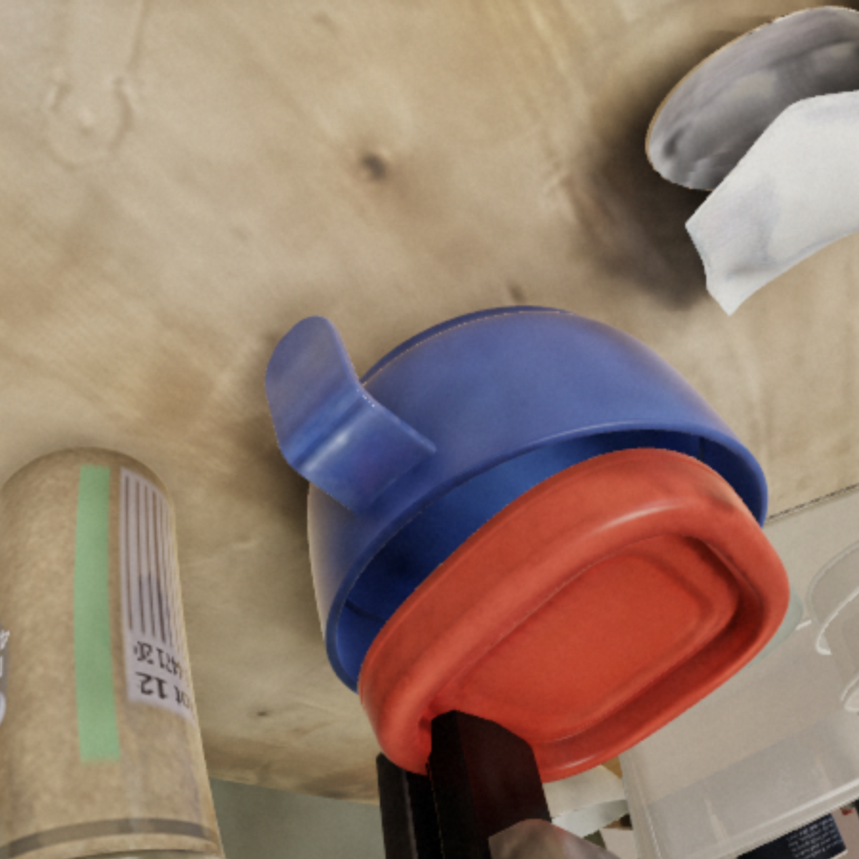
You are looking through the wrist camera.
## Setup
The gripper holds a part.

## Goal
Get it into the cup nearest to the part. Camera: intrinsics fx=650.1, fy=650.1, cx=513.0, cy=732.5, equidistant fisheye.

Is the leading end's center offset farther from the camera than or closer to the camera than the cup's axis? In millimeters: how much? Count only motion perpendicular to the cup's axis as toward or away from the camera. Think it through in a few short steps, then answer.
Leading end at (578, 639), cup at (561, 599)
Gap along the axis ≈ 24.4 mm
Pushed straight in, it lands at (528, 530)
Its miss has a component of 76.3 px closer to the camera
Scale that way ≈ 2.45 px/mm
Offset = 76.3 / 2.45 = 31.1 mm
So: 31.1 mm closer
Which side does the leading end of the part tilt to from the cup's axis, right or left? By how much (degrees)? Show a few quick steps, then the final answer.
Leading end at (578, 639)
10 mm back along its center line: (604, 686)
If it were straight, that would be at (601, 690)
The difference has a component of 4.1 px right
At about 6.13 px/mm, that's 4.1 / 6.13 = 0.7 mm
Its back end leans asin(0.7 / 10) = 4° that way, so its leading end points left
So: 4° left
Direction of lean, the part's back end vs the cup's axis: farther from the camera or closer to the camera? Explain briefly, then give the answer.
If it were straight, the part would be seen about 66° from end-on
It's seen about 60° from end-on
Its back end leans 66 - 60 = 6° closer to the camera, so its leading end points farther from the camera
So: closer
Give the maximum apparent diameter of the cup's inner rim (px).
454
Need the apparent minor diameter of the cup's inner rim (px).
224
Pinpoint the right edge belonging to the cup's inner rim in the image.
(761, 513)
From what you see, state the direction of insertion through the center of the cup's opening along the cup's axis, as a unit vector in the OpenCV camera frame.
[-0.34, -0.89, 0.31]
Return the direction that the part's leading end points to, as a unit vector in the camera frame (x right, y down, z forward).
[-0.37, -0.83, 0.42]
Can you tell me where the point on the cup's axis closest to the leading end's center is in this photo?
(603, 692)
